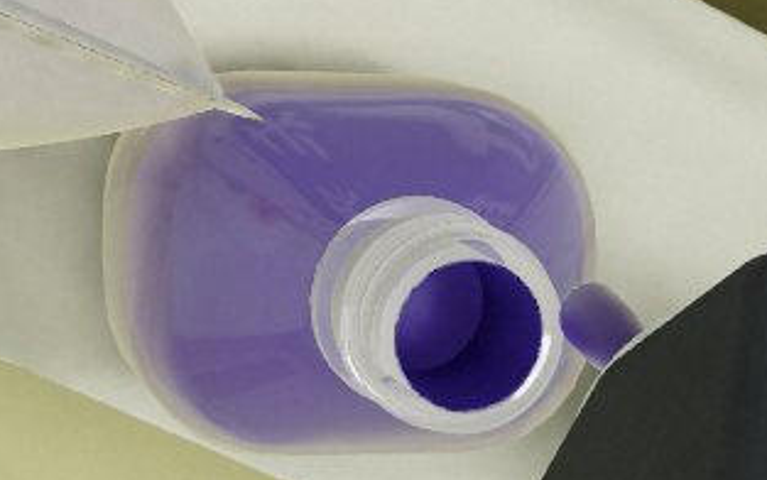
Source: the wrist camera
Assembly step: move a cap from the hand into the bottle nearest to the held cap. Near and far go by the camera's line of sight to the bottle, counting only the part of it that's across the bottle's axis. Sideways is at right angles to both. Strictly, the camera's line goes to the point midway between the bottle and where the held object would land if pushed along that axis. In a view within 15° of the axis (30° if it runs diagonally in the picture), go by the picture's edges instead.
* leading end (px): x=585, y=308
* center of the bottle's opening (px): x=469, y=336
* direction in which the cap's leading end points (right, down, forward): [-0.25, -0.20, 0.95]
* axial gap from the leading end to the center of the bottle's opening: 6 mm
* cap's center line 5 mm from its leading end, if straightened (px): x=613, y=323
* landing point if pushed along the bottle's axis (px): x=554, y=292
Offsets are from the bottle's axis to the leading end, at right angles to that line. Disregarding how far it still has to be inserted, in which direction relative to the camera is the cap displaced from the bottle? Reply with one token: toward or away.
away
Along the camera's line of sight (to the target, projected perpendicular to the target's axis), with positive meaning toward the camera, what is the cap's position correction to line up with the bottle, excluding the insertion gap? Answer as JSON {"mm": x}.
{"mm": 3}
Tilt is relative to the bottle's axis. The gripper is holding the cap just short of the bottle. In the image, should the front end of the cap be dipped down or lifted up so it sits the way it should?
down
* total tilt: 7.1°
